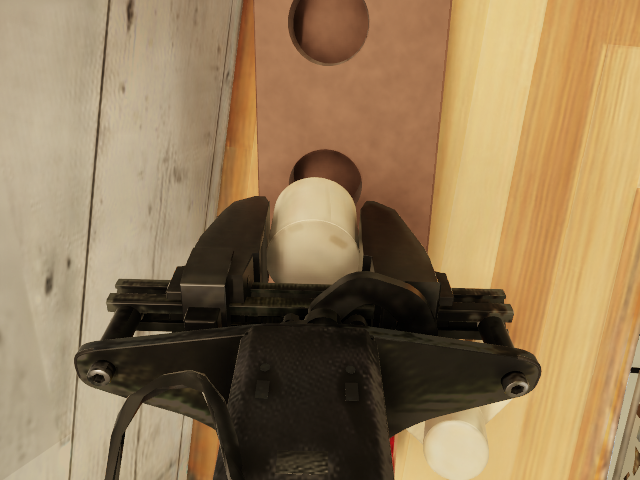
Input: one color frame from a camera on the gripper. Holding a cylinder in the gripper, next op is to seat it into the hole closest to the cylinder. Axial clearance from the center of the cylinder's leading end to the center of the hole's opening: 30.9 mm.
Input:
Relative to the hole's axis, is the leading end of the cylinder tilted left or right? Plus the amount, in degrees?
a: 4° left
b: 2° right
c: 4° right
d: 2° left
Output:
a

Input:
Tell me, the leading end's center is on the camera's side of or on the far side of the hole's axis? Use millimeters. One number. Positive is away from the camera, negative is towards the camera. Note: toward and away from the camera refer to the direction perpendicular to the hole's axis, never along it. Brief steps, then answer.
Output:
Leading end at [315, 214], hole at [325, 185]
Gap along the axis ≈ 30.9 mm
Pushed straight in, it lands at [320, 189]
Its miss has a component of 4.9 px away from the camera
Scale that way ≈ 2.41 px/mm
Offset = 4.9 / 2.41 = 2.0 mm
=> 2.0

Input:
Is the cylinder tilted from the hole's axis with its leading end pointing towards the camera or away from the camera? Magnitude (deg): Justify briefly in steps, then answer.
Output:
If it were straight, the cylinder would be seen about 19° from end-on
It's seen about 28° from end-on
Its tail end leans 28 - 19 = 9° away from the camera, so its leading end points towards the camera
=> Towards, 9°
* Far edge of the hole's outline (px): [318, 219]
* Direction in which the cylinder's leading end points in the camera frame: [0.01, -0.51, 0.86]
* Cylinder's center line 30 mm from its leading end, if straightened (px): [308, 246]
